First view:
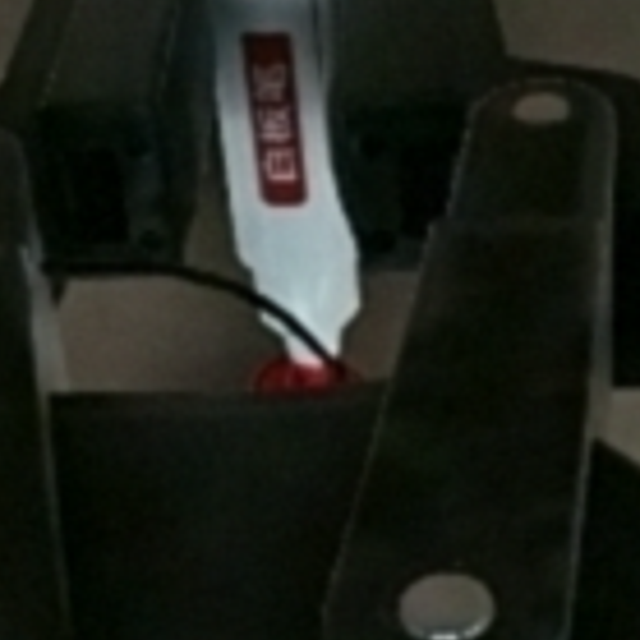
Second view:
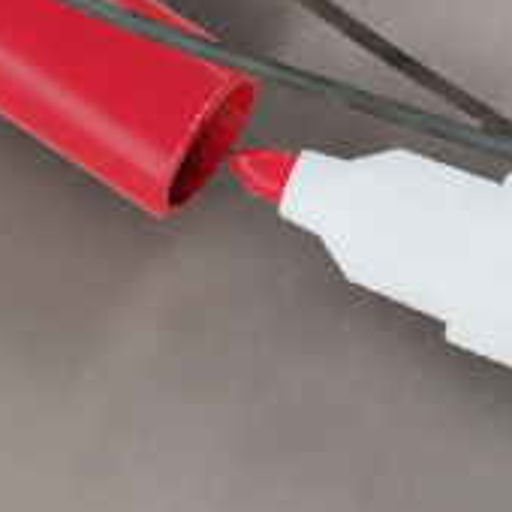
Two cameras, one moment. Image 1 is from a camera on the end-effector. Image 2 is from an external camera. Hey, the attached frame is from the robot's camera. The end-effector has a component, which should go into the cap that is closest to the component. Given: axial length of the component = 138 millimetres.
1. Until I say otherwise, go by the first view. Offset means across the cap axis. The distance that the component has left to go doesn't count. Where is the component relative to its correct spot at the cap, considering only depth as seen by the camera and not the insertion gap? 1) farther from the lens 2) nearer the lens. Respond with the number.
2
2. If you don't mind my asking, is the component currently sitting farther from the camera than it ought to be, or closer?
closer
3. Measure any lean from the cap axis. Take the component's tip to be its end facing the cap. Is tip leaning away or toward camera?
away
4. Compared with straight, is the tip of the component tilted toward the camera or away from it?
The tip is tilted 2° away from the camera.
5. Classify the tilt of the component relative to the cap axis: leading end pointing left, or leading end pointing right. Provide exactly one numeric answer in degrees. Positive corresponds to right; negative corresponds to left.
12
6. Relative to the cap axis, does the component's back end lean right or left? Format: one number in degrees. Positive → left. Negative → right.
12
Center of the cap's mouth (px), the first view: x=312, y=389
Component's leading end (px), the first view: x=317, y=383
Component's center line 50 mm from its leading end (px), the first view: x=283, y=73
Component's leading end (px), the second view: x=232, y=158
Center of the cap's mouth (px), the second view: x=211, y=144
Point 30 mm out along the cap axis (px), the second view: x=482, y=322
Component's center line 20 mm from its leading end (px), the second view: x=435, y=238
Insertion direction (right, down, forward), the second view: [-0.83, -0.55, 0.06]
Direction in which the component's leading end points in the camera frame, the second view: [-0.93, -0.37, 0.03]
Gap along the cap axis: 2.7 mm
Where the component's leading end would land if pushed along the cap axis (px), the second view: x=207, y=142
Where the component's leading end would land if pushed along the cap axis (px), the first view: x=315, y=397
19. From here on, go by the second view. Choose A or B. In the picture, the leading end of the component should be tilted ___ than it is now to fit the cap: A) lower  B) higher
B
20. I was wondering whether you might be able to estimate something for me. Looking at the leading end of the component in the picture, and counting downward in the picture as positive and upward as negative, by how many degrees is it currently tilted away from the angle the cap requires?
+12°
